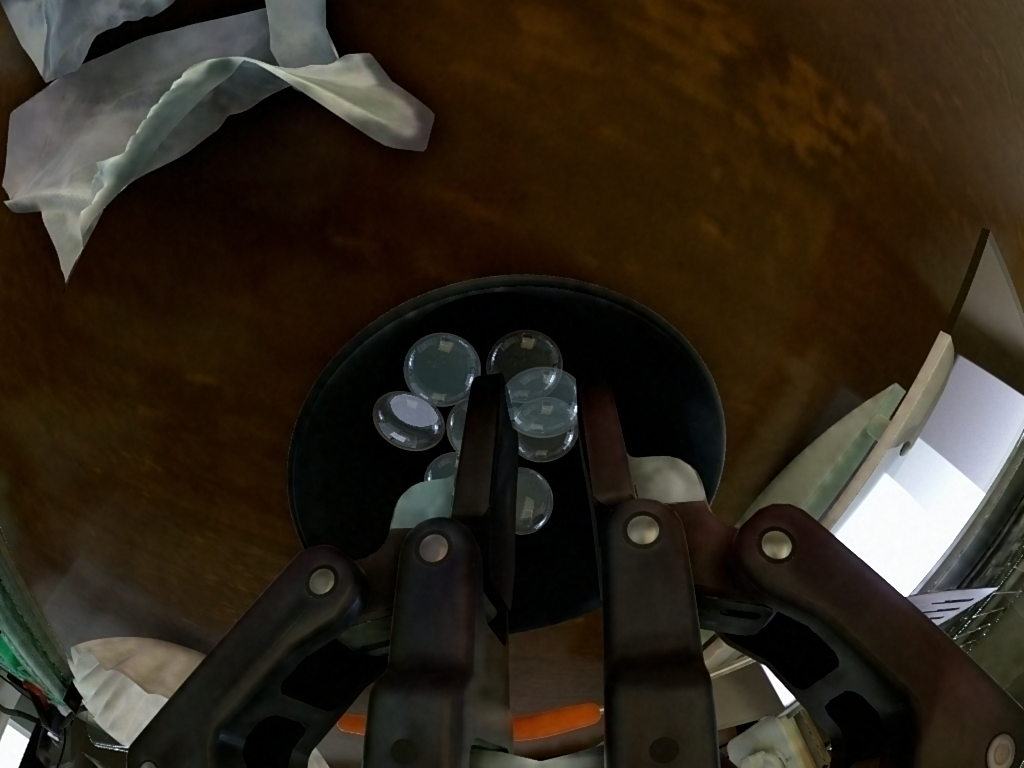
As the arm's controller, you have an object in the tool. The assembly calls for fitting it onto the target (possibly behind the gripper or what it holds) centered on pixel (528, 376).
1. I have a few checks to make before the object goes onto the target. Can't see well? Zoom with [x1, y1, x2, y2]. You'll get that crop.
[480, 340, 590, 450]
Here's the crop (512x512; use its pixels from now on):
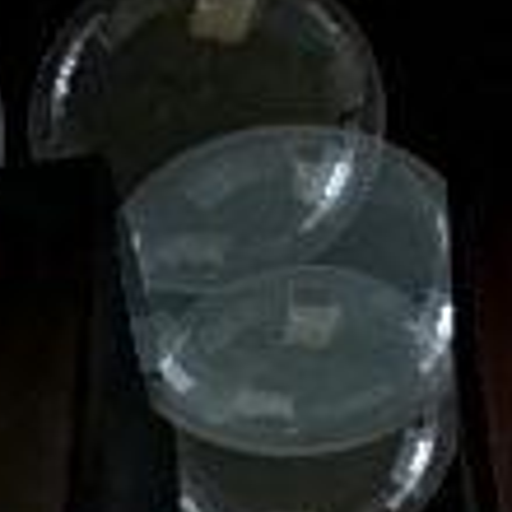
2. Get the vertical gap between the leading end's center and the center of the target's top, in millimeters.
4.6 mm
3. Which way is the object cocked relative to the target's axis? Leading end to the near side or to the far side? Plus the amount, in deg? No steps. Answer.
near side, 12 degrees
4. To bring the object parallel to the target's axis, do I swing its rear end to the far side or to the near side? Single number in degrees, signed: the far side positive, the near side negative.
-12
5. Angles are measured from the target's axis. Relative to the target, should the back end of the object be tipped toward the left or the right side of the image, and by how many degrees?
Toward the right side, 12 degrees
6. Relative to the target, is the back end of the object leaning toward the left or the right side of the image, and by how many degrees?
Toward the left side, 12 degrees
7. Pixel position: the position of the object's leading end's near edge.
[234, 112]
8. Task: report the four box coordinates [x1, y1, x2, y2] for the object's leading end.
[111, 104, 472, 376]
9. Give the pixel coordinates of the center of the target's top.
[223, 169]
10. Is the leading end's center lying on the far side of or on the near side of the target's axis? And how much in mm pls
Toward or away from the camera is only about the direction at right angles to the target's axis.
far side, 3.2 mm
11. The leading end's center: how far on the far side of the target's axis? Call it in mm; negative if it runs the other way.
3.2
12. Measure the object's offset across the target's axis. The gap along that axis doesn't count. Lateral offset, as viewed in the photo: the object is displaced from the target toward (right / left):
Right
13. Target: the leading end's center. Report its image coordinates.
[292, 248]
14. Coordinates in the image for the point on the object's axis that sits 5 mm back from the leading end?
[294, 317]
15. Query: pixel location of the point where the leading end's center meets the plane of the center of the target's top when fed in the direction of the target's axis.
[277, 209]
